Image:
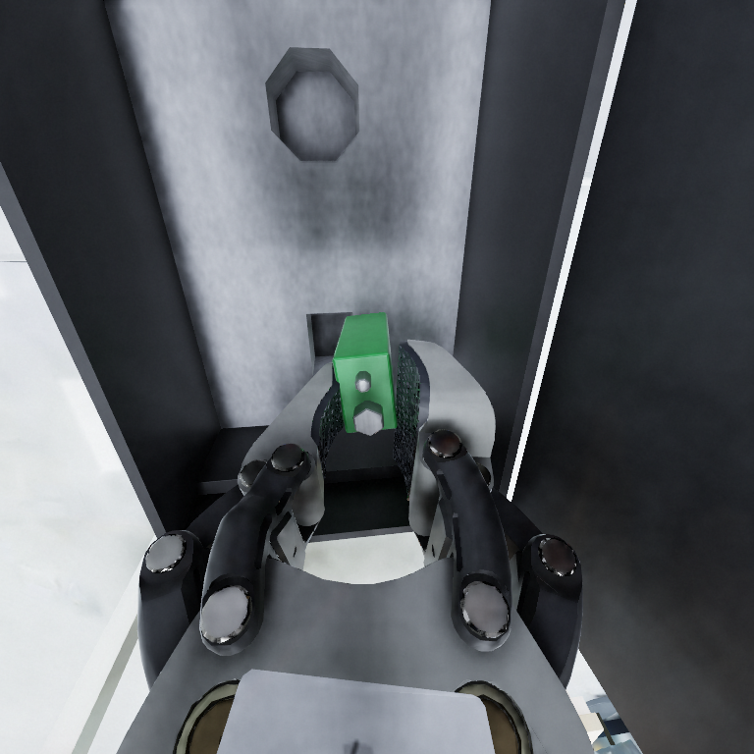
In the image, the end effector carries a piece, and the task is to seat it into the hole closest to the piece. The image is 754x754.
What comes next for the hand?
Tilt the piece's tail end 6.6° to the right and 2.5° away from the viewer, pivoting on its leading end. Roll it 6.1° clockwise, as seen from its tail end. Shift the piece 1.78 cm to the left. Then slide it straight in.
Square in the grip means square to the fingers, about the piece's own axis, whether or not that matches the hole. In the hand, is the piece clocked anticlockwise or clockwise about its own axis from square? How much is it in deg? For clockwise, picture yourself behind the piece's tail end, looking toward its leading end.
anticlockwise, 6.6°
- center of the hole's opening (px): (331, 345)
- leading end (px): (369, 344)
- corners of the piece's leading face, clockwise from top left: (344, 315), (386, 311), (392, 371), (354, 375)
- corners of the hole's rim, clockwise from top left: (305, 313), (352, 311), (355, 374), (312, 377)
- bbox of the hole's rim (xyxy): [305, 311, 355, 377]
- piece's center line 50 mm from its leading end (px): (366, 396)
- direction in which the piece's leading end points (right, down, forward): [0.00, -0.44, 0.90]
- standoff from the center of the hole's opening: 0.28 cm
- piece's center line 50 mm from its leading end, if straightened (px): (383, 400)
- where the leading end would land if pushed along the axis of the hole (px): (369, 342)
